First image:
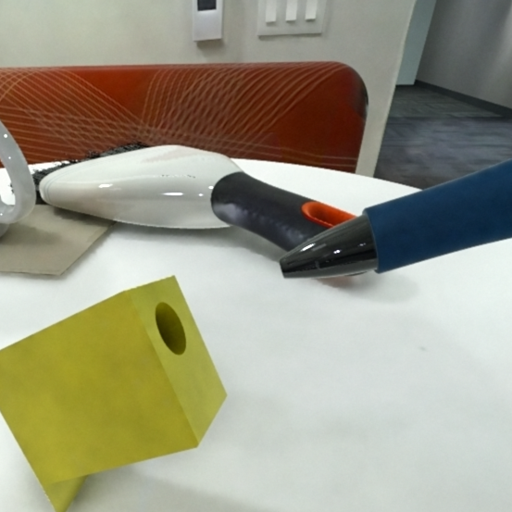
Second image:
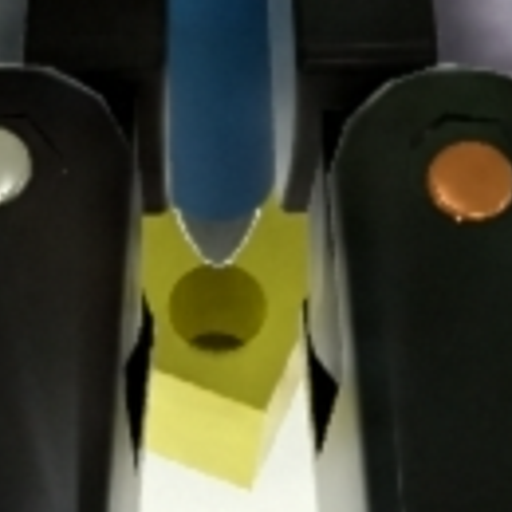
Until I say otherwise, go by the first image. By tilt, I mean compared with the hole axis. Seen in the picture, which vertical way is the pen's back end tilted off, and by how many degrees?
Down, 6°
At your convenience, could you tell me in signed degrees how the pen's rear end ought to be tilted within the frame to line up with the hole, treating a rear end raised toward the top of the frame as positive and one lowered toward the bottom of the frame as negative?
+6°
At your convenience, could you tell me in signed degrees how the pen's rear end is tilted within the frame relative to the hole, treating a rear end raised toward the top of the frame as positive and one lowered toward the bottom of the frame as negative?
-6°
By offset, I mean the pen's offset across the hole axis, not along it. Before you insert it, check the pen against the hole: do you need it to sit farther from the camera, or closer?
Farther
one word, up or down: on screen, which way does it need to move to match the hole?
down
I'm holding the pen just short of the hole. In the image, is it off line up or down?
up
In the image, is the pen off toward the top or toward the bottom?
Top
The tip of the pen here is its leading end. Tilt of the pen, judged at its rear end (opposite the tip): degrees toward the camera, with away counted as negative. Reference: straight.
-4°
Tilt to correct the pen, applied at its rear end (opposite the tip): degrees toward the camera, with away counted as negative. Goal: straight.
4°
